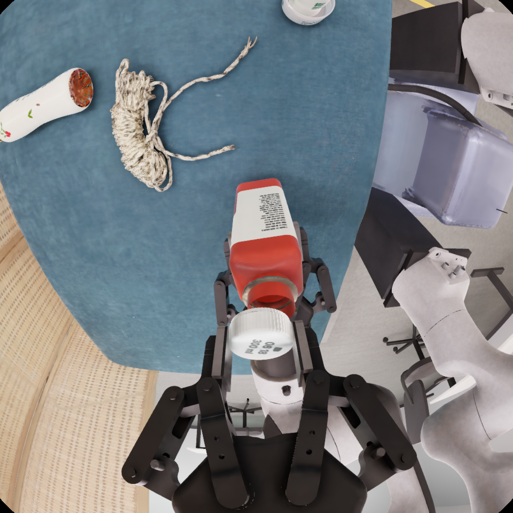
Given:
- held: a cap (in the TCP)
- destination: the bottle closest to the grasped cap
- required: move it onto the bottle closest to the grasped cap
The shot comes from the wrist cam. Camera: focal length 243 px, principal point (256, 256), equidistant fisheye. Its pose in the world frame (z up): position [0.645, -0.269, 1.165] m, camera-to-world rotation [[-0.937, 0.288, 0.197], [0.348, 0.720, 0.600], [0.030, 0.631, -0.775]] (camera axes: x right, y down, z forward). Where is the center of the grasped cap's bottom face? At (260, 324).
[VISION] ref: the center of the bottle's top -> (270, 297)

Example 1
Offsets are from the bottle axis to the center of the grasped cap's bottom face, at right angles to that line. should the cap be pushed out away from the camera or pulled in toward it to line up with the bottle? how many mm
pushed out away from the camera, 7.5 mm

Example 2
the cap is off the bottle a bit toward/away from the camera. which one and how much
toward, 7.5 mm

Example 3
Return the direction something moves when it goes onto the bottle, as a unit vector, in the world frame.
[0.00, 0.00, -1.00]

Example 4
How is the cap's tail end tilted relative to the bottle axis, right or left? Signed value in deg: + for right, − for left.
0.3
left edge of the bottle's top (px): (242, 299)
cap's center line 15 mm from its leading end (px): (261, 344)
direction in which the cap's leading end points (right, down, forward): [-0.04, -0.66, 0.75]
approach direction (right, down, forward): [-0.03, -0.63, 0.78]
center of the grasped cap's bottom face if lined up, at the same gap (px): (273, 329)
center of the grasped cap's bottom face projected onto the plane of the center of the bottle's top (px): (258, 291)
